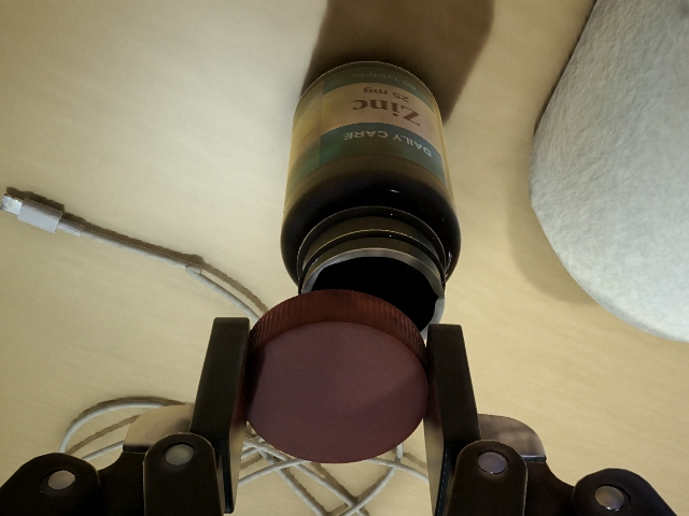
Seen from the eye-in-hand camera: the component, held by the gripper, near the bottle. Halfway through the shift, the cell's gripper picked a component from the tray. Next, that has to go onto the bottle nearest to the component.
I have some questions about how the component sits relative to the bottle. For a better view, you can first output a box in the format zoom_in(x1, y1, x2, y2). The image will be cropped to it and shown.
zoom_in(150, 80, 570, 500)
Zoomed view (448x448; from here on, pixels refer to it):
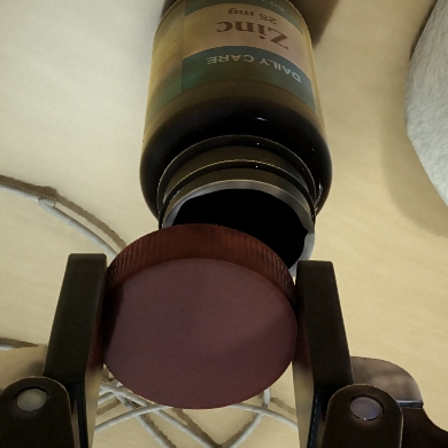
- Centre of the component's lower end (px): [197, 303]
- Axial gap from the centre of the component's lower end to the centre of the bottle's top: 19 mm
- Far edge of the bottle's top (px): [236, 297]
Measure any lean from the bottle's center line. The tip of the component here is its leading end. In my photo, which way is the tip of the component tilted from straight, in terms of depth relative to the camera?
Away from the camera
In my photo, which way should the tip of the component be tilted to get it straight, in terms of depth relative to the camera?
Toward the camera
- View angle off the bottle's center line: 42 degrees
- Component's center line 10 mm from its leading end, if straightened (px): [196, 340]
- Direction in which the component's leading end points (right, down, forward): [0.00, -0.54, 0.84]
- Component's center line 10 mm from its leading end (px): [197, 336]
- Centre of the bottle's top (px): [237, 242]
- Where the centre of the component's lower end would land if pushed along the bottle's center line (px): [198, 241]
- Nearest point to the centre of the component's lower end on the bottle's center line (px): [239, 304]
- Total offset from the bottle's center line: 9 mm
